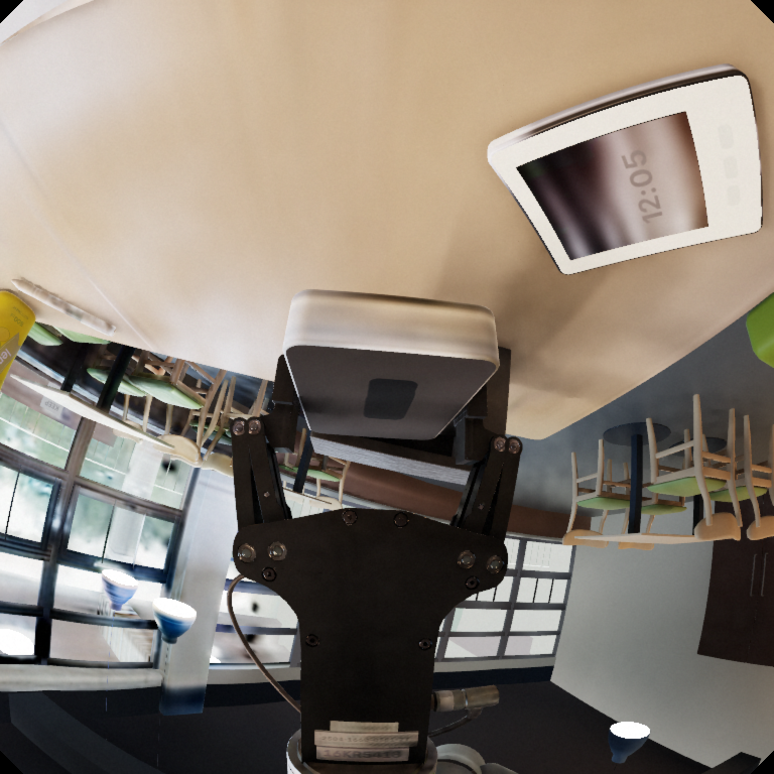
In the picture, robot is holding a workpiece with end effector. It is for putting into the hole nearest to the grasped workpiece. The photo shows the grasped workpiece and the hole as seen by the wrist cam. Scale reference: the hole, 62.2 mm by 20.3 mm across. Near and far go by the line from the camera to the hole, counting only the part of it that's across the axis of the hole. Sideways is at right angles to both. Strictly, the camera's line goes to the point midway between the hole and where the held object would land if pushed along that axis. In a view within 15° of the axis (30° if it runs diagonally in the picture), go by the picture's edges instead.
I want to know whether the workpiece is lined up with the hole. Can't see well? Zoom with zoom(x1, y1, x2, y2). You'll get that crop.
zoom(230, 240, 560, 570)
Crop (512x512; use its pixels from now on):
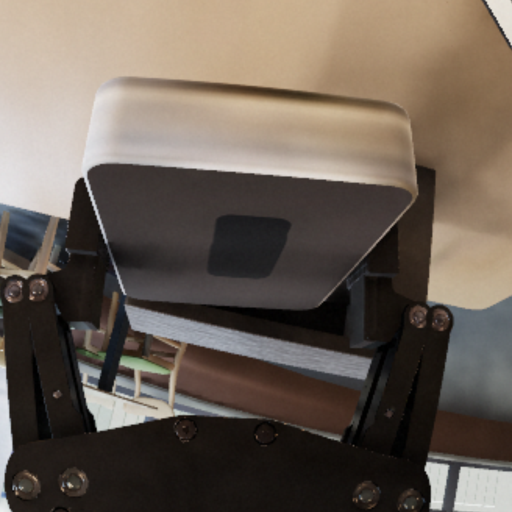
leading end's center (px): (222, 279)
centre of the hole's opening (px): (282, 291)
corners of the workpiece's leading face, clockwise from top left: (137, 246), (307, 258), (307, 311), (132, 299)
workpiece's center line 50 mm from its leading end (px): (237, 215)
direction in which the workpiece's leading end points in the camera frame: [-0.11, 0.37, 0.92]
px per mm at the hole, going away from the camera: 3.0
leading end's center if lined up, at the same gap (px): (284, 289)
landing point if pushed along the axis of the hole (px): (221, 281)

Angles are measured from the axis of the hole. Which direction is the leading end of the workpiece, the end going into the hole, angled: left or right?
right

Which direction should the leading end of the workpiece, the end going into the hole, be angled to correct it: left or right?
left

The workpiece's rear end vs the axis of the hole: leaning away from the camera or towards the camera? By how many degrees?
0°

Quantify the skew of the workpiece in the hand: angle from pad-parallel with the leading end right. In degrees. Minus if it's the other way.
0

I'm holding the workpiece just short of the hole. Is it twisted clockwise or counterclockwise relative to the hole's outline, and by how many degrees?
Counterclockwise, 9 degrees.
